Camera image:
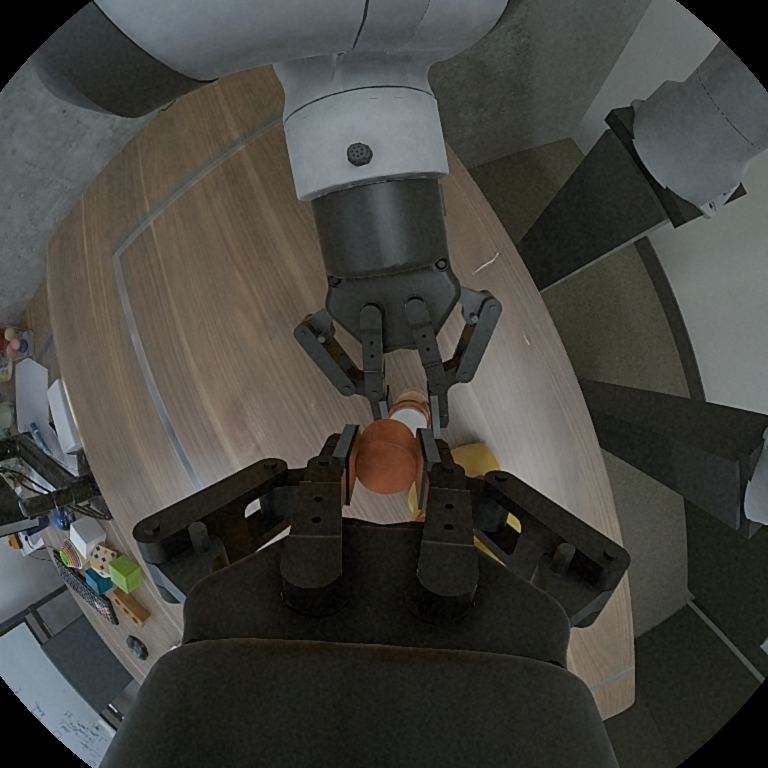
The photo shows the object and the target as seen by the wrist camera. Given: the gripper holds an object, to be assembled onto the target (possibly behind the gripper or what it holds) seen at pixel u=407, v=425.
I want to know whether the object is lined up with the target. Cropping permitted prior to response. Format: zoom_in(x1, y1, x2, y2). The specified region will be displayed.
zoom_in(320, 370, 450, 500)
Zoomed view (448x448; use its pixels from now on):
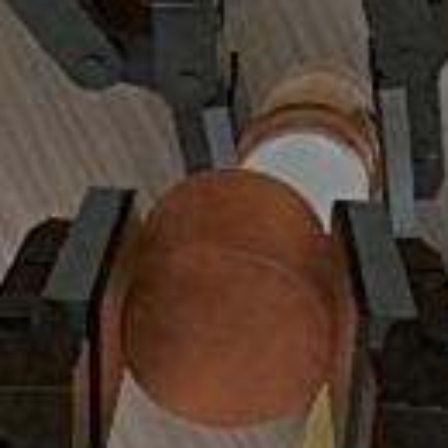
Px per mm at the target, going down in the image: 5.7
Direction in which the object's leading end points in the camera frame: [0.03, -0.26, 0.97]
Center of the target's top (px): (301,192)
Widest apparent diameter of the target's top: 131 px
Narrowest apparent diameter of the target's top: 127 px

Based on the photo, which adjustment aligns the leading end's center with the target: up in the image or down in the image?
Up

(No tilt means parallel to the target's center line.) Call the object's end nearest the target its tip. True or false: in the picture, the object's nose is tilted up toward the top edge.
True
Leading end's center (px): (232,257)

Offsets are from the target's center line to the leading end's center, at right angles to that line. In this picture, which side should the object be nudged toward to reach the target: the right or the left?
It should be nudged toward the right.

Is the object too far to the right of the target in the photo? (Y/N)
N
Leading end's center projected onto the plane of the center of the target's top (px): (259,200)
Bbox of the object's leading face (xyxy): [136, 167, 329, 340]

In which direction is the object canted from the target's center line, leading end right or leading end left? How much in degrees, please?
6 degrees left
